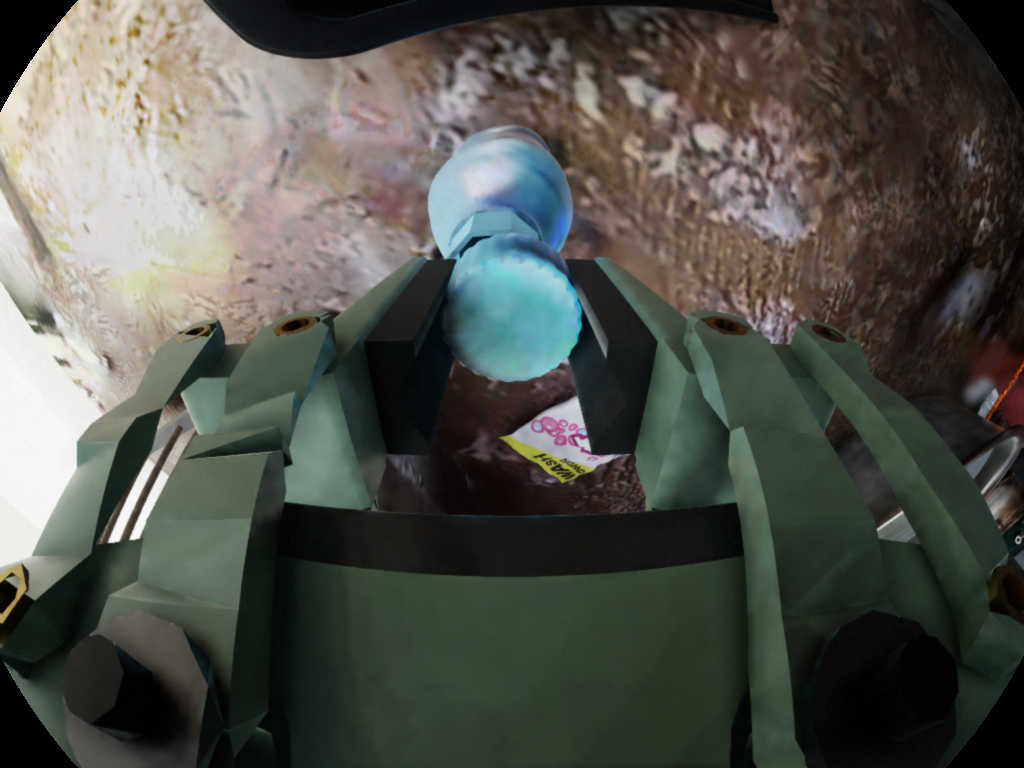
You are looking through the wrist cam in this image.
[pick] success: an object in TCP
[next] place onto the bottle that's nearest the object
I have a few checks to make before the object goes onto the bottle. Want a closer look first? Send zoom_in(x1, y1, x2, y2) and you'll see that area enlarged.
zoom_in(400, 180, 600, 380)
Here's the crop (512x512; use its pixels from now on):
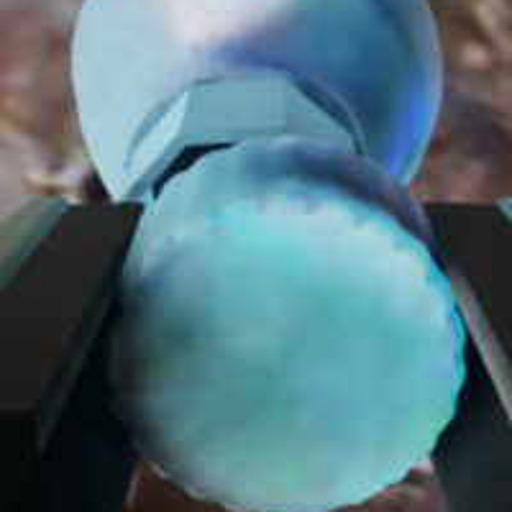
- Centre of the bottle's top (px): (242, 242)
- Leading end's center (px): (284, 284)
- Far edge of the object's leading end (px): (279, 421)
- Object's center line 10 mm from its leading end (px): (285, 326)
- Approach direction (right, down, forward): [-0.01, -0.66, 0.75]
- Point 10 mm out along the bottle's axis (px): (239, 288)
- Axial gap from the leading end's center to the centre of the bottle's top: 4 mm
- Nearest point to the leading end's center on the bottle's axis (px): (241, 257)
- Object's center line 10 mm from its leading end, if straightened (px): (285, 335)
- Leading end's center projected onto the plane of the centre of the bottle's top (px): (284, 268)

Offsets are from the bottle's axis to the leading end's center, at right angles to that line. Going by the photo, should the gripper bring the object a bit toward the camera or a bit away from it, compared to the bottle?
A bit toward the camera, 3 mm.

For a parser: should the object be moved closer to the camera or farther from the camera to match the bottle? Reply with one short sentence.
It should be moved closer to the camera.

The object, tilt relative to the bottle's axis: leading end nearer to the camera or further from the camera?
Further

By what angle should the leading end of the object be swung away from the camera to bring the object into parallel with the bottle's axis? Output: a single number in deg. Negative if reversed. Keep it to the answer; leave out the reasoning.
-5

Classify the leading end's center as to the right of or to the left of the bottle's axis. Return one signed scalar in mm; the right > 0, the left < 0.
4

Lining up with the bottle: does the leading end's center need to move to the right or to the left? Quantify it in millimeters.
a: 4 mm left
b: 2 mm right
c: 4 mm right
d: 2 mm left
a
